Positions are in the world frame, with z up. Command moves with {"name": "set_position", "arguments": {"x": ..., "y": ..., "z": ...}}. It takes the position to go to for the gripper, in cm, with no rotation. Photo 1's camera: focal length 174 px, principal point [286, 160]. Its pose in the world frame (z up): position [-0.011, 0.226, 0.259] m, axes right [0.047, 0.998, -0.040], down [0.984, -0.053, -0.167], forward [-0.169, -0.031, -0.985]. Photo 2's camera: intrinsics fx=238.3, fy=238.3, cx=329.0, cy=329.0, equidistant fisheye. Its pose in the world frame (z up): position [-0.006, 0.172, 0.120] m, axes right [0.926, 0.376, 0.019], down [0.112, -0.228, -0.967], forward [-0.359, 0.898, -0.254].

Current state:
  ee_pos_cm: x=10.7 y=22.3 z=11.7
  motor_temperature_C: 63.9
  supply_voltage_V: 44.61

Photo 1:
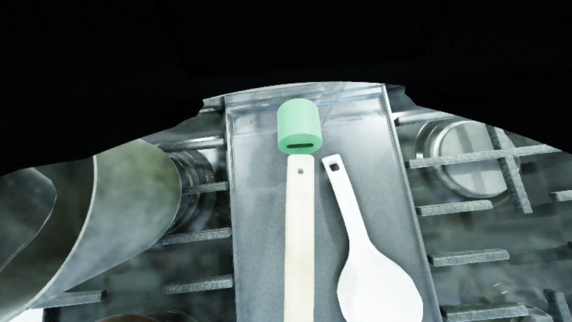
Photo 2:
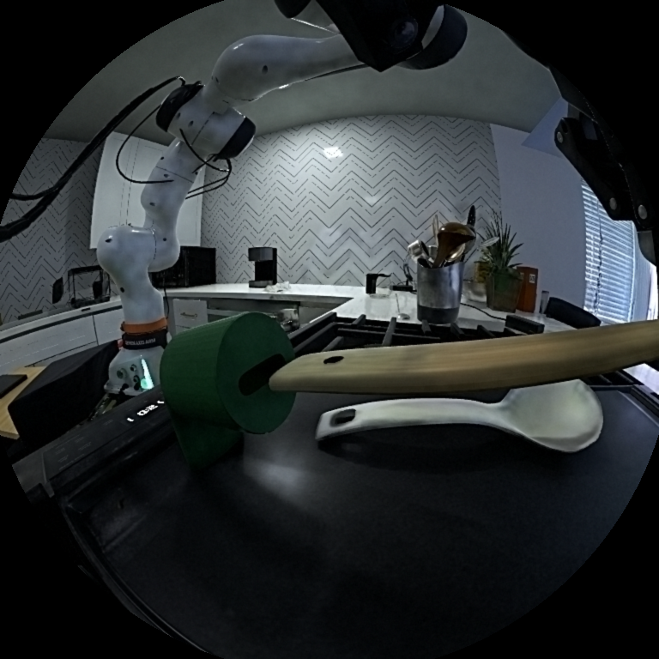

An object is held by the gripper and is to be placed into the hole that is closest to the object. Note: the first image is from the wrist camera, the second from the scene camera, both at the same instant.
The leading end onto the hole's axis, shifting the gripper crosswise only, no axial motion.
{"name": "set_position", "arguments": {"x": 10.7, "y": 22.3, "z": 11.7}}
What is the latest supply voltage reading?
44.61 V
